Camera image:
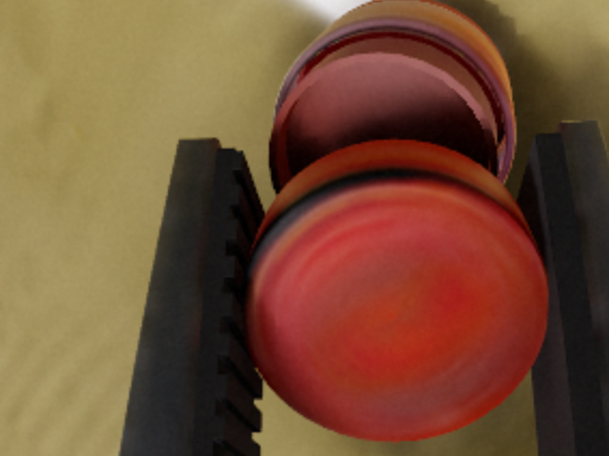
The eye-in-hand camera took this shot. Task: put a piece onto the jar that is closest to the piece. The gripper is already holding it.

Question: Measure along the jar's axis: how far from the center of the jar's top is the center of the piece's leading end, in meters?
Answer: 0.0050 m
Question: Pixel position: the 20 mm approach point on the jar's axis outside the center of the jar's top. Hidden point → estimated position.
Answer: (354, 240)
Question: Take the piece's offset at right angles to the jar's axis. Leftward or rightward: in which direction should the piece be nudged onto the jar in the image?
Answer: Leftward
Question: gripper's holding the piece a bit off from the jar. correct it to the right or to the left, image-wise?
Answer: to the left
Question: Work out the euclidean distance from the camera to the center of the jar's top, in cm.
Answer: 9.2 cm
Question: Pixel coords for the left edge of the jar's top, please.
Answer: (270, 134)
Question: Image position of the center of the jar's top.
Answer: (381, 166)
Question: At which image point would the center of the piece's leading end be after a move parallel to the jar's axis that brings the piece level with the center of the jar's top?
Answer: (398, 255)
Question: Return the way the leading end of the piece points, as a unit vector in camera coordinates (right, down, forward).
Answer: [0.06, -0.16, 0.99]
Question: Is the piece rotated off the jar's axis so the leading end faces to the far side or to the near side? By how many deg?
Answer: Far side, 6°
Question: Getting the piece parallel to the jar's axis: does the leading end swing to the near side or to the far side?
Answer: Near side
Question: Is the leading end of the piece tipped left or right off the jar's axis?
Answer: Left
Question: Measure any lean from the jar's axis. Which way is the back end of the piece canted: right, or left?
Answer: It's canted right.
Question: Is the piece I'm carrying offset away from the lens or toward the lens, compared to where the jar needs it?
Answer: It's offset away from the lens.
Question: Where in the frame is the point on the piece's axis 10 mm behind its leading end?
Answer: (394, 313)
